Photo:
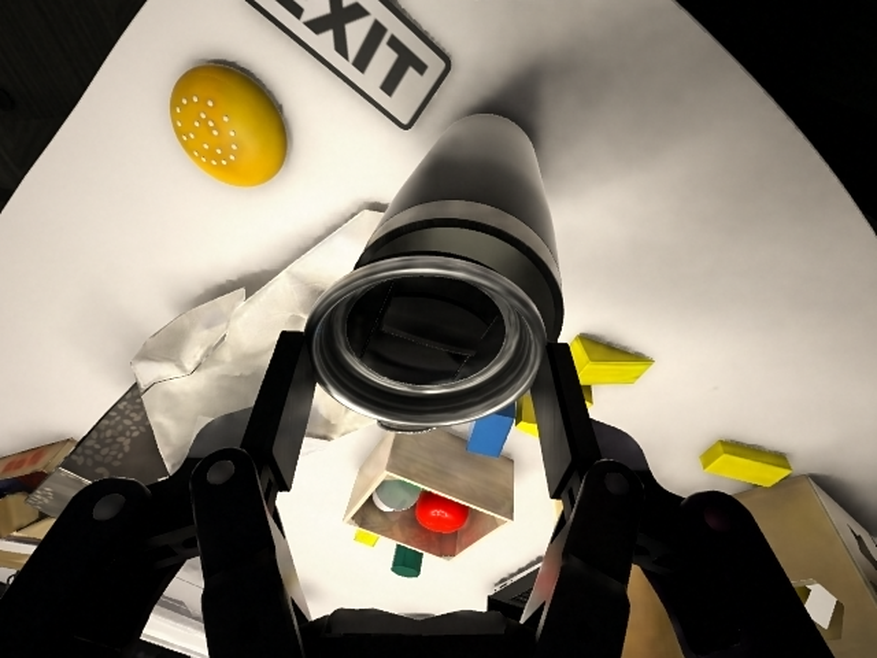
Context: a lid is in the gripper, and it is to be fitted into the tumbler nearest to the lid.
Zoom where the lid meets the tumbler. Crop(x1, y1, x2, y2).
crop(230, 130, 650, 550)
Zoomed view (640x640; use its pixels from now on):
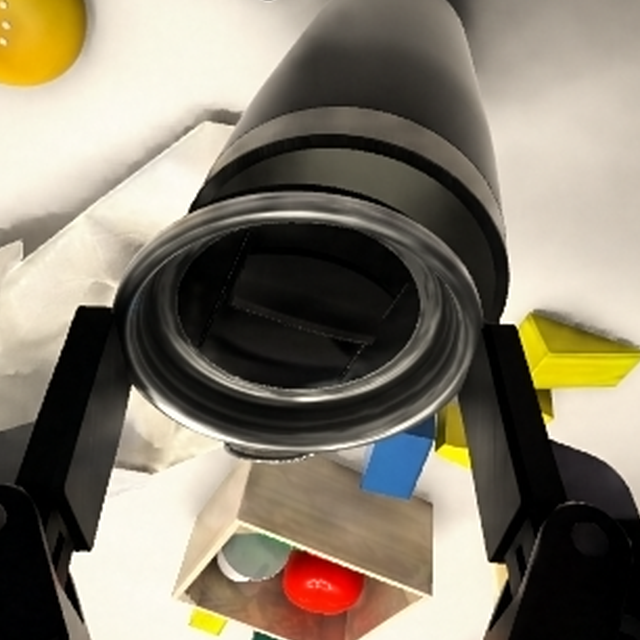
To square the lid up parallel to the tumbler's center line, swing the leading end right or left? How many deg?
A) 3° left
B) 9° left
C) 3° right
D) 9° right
D
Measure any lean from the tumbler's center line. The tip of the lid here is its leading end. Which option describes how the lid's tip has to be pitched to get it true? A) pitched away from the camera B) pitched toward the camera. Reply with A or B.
A
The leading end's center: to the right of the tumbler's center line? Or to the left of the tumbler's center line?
Left
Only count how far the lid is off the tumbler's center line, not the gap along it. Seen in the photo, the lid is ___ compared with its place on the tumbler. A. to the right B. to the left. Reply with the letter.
B
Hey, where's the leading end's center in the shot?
[299, 310]
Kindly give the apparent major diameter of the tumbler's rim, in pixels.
305
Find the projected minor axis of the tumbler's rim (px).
238
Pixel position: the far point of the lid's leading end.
[278, 402]
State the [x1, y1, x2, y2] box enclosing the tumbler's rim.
[191, 148, 495, 390]
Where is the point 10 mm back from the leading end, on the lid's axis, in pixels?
[298, 347]
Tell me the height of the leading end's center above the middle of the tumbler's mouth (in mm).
9.3
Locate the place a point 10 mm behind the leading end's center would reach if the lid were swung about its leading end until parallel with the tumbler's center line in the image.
[290, 344]
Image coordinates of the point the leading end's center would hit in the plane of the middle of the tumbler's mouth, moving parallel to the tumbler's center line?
[306, 282]
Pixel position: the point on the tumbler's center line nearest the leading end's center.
[332, 315]
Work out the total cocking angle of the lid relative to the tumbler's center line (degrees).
10
